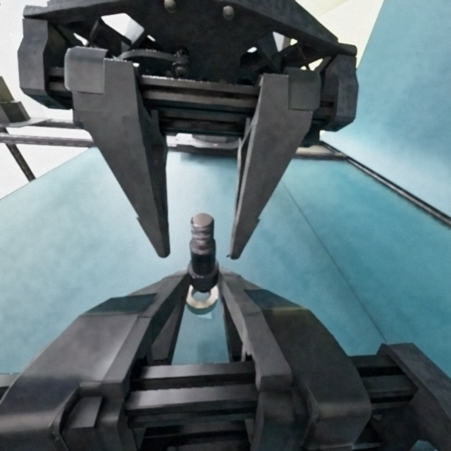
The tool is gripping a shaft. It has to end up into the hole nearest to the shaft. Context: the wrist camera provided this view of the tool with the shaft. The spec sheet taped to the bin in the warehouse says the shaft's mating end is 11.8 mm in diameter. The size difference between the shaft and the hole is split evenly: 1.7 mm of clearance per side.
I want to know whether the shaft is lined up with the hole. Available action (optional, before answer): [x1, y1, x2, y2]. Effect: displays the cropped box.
[150, 210, 250, 310]
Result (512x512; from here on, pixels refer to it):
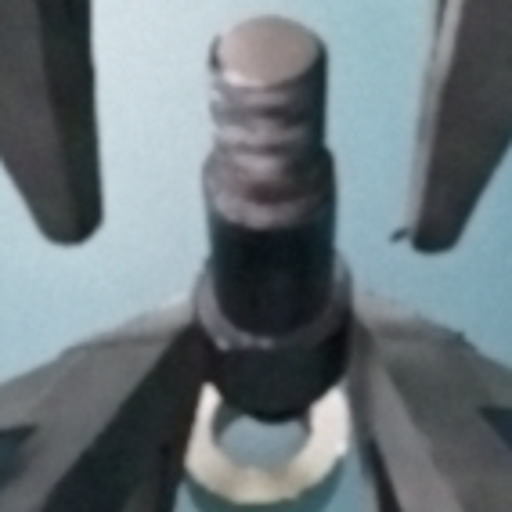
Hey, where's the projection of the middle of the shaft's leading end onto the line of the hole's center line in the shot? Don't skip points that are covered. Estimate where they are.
x=262, y=392
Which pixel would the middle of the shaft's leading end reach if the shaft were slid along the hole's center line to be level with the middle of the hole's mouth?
x=275, y=419
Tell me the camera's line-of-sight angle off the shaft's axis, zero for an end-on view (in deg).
28
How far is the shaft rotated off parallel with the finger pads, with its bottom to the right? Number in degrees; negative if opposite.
0
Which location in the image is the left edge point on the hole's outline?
x=209, y=424
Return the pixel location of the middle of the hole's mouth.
x=262, y=421
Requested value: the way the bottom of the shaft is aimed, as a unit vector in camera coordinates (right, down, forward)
[-0.07, 0.72, 0.69]
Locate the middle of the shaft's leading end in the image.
x=275, y=390
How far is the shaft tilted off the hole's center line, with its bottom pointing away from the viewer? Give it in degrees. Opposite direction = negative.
5
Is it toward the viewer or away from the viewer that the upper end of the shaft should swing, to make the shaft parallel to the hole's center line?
away
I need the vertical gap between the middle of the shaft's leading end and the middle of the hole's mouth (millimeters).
7.5
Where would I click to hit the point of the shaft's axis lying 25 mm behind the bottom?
x=272, y=292
